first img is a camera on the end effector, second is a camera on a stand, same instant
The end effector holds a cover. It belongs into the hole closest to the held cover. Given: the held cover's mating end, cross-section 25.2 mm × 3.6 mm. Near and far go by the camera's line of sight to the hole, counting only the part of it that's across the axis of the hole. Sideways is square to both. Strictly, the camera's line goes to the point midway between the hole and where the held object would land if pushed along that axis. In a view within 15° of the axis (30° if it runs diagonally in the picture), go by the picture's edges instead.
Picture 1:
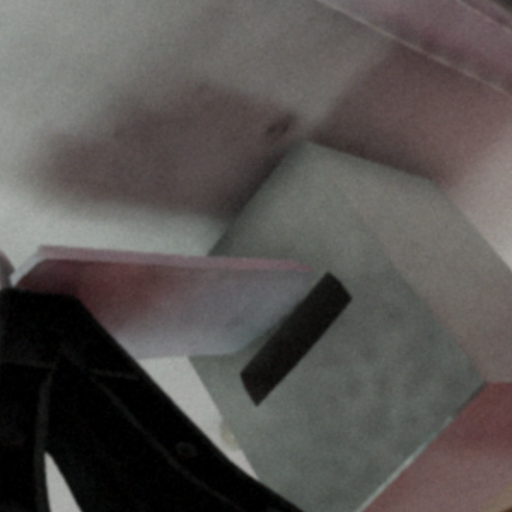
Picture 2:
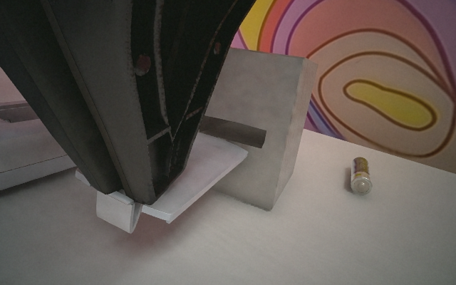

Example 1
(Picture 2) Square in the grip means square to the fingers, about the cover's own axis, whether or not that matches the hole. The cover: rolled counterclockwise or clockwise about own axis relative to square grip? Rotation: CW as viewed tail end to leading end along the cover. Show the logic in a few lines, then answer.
Across its leading end, its midline runs from (202, 134) to (242, 149)
Square in the fingers, that would run from (202, 136) to (242, 148)
So it's rolled about 5° clockwise
Final answer: clockwise

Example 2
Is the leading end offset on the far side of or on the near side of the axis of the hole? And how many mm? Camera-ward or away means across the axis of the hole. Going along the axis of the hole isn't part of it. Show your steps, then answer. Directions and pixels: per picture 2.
Picture 2: leading end at (221, 142), hole at (230, 130)
Picture 1: leading end at (281, 309), hole at (293, 339)
Let g be the gap along the axis, d the offset away from picture 2's camera, and s the offset downward in picture 2
s ≈ 2.8 mm
In picture 2 it looks 5.2 mm out along the axis: 0.41 g + 0.91 d - 0.03 s = 5.2
In picture 1 it looks 2.6 mm out along the axis: 0.64 g - 0.11 d + 0.76 s = 2.6
Solving: g = 1.6 mm, d = 5.1 mm
Final answer: 5.1 mm to the far side

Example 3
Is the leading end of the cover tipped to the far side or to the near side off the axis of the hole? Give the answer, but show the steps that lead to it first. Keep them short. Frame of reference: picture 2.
If it were straight, the cover would be seen about 27° from end-on
It's seen about 23° from end-on
Its tail end leans 27 - 23 = 4° to the near side, so its leading end points to the far side
Final answer: far side
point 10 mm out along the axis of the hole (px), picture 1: (257, 337)
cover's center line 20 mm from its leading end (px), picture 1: (204, 309)
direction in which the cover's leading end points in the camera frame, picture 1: [0.63, 0.09, 0.77]
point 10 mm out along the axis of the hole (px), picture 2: (220, 135)
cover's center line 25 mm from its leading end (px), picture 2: (195, 156)
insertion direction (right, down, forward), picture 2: [0.39, -0.20, 0.90]
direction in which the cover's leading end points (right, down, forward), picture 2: [0.33, -0.18, 0.93]
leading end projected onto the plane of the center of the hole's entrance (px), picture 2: (223, 141)
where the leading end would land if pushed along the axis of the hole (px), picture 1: (287, 310)
